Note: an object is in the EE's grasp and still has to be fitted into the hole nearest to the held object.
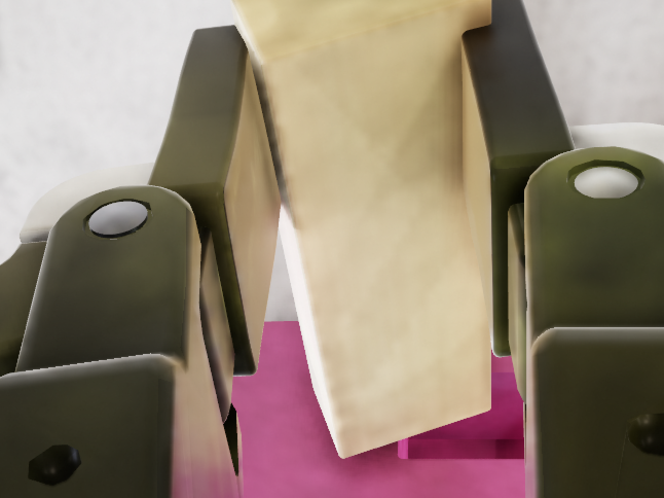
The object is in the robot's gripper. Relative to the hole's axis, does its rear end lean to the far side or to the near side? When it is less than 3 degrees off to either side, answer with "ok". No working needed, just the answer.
ok

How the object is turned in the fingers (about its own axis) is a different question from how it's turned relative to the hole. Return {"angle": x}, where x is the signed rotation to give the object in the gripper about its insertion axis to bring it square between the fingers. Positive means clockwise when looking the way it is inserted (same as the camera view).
{"angle": 17}

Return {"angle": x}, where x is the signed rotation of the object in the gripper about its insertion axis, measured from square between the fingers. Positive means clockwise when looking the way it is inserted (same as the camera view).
{"angle": -17}

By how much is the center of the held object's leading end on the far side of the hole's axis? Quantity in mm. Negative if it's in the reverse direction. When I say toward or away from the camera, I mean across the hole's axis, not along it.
-1

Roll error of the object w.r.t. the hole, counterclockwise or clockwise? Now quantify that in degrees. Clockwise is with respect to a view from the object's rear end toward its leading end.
22 degrees counterclockwise

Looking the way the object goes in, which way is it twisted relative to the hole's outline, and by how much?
Counterclockwise, 22°

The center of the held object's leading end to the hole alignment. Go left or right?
right

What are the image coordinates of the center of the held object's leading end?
(400, 399)

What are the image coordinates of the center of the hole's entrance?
(481, 414)

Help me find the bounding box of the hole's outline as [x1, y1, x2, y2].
[397, 371, 569, 459]

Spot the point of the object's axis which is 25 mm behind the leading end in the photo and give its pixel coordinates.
(389, 295)

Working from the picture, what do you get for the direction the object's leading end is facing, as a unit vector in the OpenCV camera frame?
[0.14, 0.64, 0.75]

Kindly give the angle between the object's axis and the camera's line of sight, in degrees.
35

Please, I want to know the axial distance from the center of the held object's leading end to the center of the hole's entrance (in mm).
7

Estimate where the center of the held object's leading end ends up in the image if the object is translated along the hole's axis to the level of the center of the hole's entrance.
(403, 422)
